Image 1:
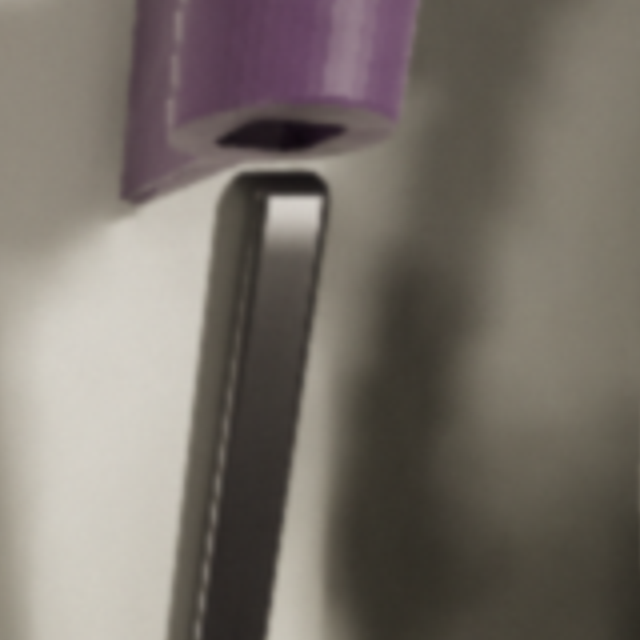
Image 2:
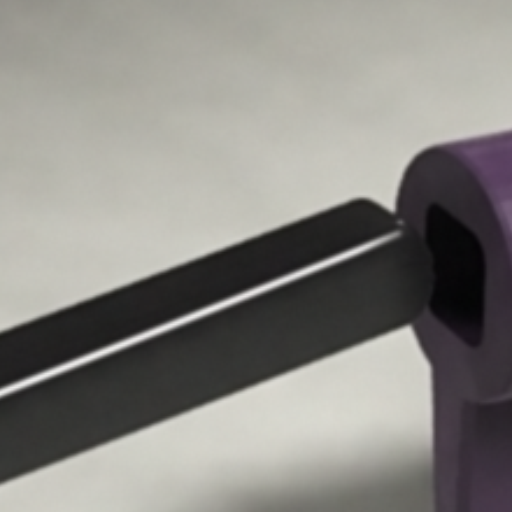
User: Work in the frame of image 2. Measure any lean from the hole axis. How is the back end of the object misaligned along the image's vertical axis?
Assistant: Tilted down
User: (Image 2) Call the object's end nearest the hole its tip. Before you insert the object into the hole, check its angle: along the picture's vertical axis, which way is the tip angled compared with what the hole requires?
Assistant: Up
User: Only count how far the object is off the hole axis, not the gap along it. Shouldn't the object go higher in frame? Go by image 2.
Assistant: No
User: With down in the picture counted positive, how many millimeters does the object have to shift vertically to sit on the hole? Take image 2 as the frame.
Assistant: 2.8 mm
